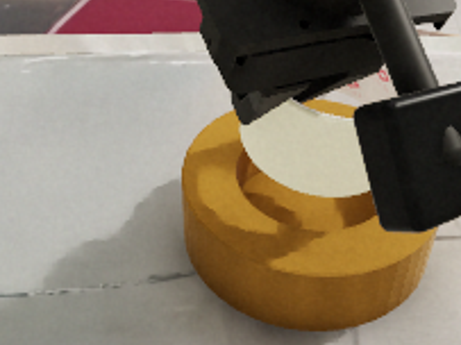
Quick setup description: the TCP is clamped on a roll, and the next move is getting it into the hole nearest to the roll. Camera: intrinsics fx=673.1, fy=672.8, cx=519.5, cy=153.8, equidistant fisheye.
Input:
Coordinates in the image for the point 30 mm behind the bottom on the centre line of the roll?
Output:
(332, 91)
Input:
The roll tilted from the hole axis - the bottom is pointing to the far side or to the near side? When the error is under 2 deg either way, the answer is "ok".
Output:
Far side
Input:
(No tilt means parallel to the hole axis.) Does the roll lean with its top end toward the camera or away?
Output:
toward
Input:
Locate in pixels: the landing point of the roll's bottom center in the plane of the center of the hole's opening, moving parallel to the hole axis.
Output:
(314, 173)
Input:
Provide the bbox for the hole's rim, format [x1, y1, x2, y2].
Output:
[235, 125, 392, 230]
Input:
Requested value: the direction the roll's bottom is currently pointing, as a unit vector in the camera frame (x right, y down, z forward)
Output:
[-0.39, 0.69, 0.61]
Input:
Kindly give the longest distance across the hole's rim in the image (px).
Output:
158 px
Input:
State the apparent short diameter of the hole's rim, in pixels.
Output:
103 px
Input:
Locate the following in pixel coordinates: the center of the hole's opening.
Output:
(314, 173)
